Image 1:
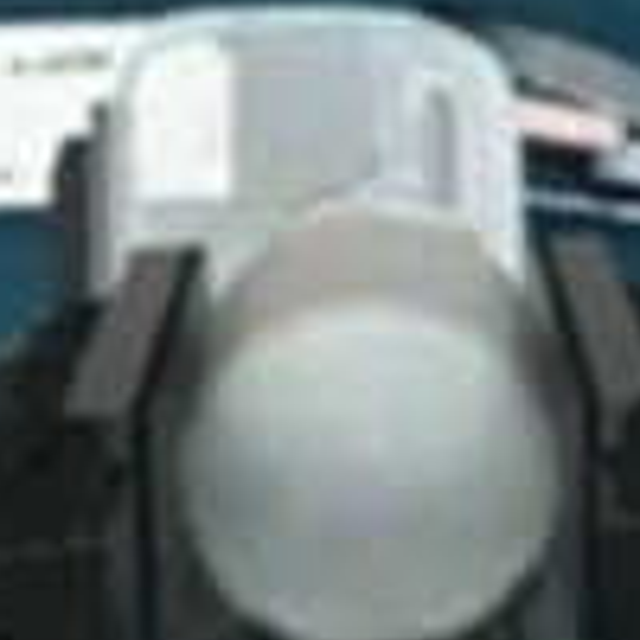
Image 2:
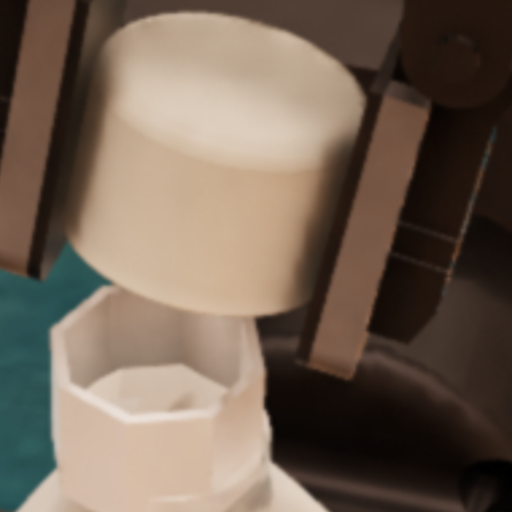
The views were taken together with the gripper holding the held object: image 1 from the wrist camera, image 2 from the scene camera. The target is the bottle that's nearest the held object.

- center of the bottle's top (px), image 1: (393, 331)
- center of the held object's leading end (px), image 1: (371, 376)
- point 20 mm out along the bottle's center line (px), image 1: (423, 379)
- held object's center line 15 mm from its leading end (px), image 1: (370, 455)
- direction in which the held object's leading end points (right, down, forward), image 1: [-0.06, -0.16, 0.99]
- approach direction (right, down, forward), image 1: [-0.19, 0.02, 0.98]
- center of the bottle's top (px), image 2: (157, 349)
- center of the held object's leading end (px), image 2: (198, 237)
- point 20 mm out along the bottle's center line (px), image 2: (159, 219)
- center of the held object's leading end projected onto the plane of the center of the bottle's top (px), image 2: (194, 358)
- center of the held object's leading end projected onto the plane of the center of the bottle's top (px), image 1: (348, 331)
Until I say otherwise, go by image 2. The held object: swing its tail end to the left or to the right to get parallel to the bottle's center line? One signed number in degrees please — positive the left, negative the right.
10.3
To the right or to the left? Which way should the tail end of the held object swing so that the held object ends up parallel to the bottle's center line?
left
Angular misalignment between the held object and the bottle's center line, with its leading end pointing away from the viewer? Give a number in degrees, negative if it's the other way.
-8.3
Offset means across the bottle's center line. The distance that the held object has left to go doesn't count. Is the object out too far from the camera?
No
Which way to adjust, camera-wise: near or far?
Far.
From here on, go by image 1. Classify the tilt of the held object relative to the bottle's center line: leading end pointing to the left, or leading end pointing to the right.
right
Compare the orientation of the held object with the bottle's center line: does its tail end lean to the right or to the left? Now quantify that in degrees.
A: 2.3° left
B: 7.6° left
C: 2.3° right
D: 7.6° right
B
